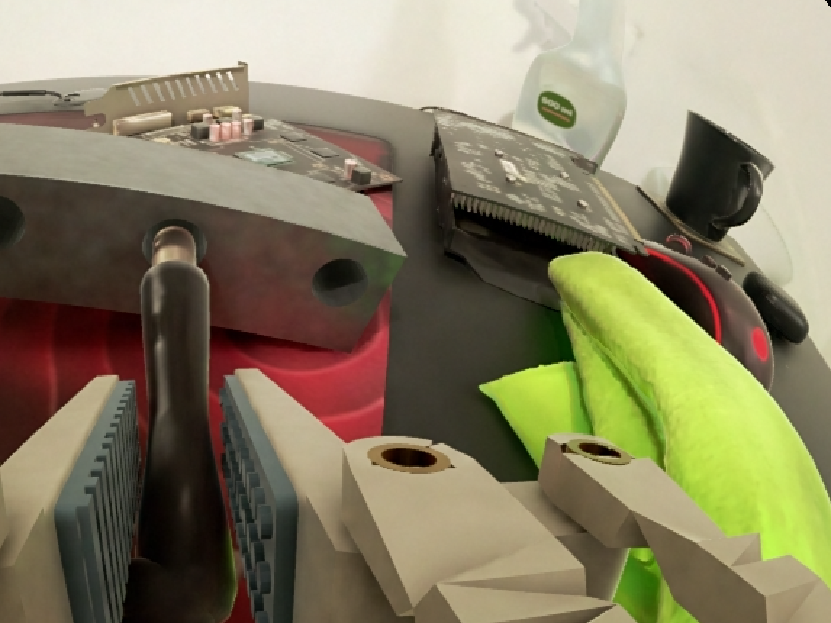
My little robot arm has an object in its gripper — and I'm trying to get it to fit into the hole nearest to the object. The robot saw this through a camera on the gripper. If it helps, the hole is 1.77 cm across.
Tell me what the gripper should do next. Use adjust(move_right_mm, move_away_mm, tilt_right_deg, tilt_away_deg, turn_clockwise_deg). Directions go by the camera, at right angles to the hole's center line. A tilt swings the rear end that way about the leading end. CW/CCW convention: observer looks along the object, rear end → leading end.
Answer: adjust(0.2, 2.9, 0, 0, 0)
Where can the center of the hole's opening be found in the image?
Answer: (174, 246)
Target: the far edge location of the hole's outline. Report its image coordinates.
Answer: (174, 273)
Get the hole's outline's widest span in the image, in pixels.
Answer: 65 px
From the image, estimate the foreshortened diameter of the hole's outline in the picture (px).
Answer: 54 px
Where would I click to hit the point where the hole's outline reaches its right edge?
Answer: (207, 246)
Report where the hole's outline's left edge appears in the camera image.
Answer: (142, 247)
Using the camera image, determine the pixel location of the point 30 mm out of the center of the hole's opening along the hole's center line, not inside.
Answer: (174, 309)
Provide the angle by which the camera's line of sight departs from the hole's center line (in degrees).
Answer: 30 degrees
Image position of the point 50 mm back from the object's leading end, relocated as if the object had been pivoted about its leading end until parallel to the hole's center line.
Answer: (174, 362)
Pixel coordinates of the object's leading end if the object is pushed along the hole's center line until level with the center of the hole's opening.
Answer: (173, 237)
